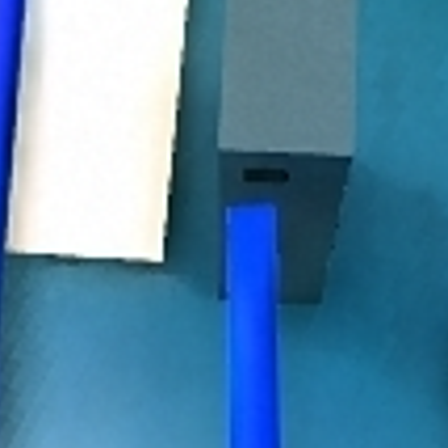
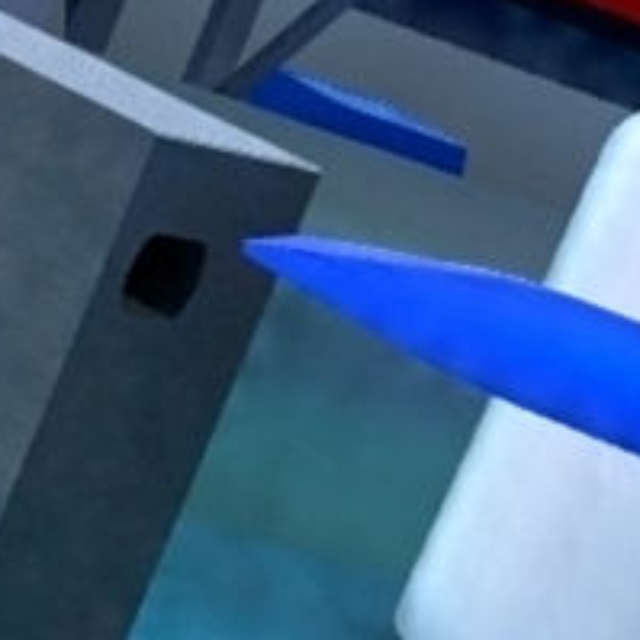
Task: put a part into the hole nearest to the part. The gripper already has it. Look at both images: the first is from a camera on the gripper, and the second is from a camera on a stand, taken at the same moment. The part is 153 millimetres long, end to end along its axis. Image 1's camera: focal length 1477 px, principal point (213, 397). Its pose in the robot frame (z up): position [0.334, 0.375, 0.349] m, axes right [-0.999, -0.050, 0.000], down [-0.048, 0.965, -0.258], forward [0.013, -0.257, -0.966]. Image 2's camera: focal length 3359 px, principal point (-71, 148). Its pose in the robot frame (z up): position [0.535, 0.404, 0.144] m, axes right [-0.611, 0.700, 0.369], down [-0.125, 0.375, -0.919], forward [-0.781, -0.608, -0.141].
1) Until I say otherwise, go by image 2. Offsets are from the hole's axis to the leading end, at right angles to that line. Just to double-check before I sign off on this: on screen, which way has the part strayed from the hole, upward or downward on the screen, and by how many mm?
Upward, 5.8 mm
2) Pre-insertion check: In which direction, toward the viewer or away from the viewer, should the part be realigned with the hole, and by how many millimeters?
Away from the viewer, 2.9 mm
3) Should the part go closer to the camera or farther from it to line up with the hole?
Farther
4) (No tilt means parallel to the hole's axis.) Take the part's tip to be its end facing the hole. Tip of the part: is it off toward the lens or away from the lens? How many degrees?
Toward the lens, 2°
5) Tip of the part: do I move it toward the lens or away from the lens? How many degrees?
Away from the lens, 2°
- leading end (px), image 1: (251, 206)
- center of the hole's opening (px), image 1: (263, 175)
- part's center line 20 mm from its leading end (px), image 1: (253, 315)
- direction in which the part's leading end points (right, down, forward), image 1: [0.00, -0.94, 0.33]
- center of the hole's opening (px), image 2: (163, 277)
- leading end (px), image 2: (269, 242)
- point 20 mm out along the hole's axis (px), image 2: (376, 391)
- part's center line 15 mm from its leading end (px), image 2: (448, 313)
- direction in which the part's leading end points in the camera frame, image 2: [-0.76, -0.31, 0.57]
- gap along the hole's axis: 8.4 mm
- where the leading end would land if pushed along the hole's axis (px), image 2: (181, 196)
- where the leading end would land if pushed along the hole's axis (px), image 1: (253, 160)
